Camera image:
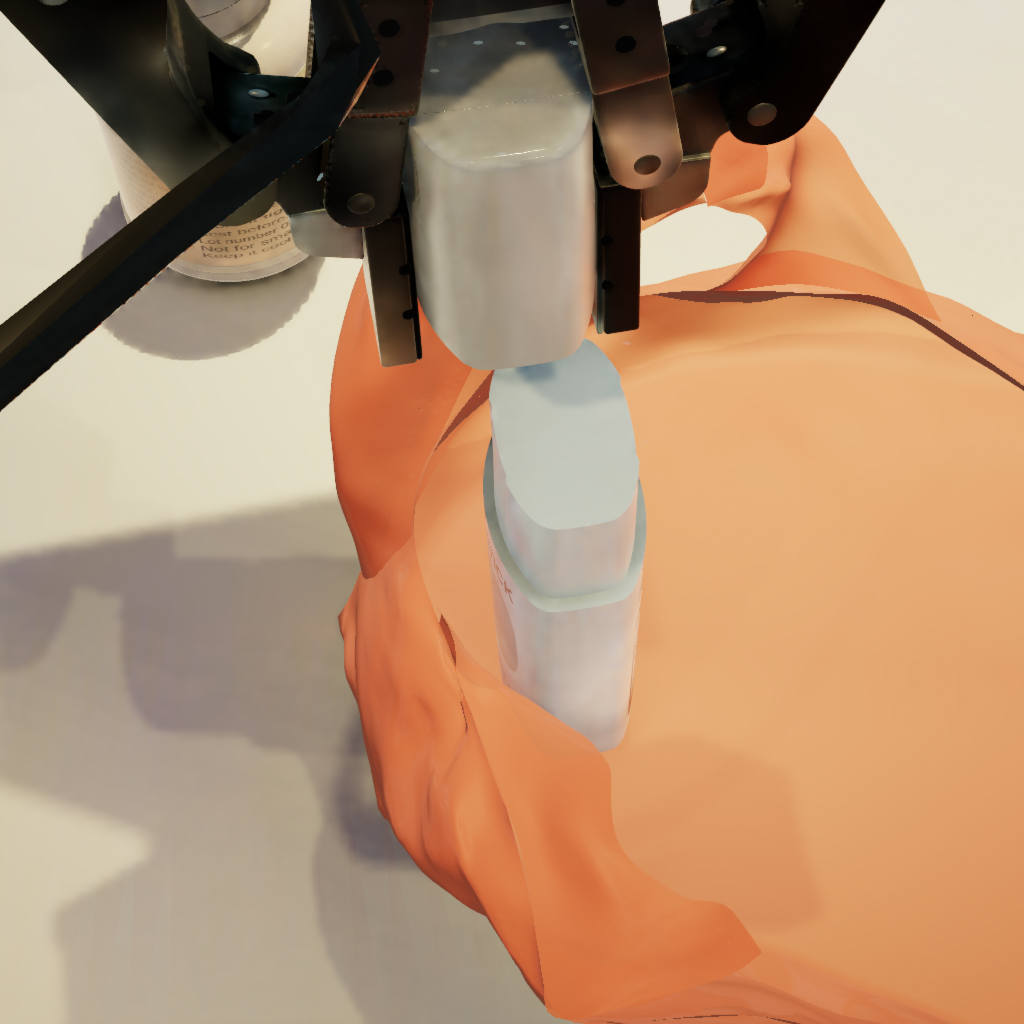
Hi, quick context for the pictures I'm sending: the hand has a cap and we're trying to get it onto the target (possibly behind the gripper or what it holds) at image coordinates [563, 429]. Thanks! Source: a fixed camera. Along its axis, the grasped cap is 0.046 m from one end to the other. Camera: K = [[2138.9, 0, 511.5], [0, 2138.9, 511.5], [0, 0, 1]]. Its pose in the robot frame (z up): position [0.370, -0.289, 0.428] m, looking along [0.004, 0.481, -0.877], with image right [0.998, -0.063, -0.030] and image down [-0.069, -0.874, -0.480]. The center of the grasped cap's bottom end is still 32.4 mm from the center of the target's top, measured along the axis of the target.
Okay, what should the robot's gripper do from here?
Swing the cap's top 9° closer to the camera, pivoting on its leading end. Shift the cap 9.5 mm right and 12.4 mm closer to the camera. Then guide it straight on.
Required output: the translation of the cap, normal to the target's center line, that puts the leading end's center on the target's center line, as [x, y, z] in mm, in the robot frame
[9.0, -12.8, 0.0]
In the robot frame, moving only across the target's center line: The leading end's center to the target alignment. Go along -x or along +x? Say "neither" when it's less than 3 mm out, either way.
+x
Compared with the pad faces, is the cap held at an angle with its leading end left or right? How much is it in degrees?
0°
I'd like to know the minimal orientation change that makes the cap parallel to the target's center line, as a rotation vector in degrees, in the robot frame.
[9, 0, 0]
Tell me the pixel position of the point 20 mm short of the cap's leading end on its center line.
x=496, y=179
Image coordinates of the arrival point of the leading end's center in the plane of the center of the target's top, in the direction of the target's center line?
x=508, y=372
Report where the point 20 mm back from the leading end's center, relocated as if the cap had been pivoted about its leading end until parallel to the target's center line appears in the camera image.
x=497, y=194
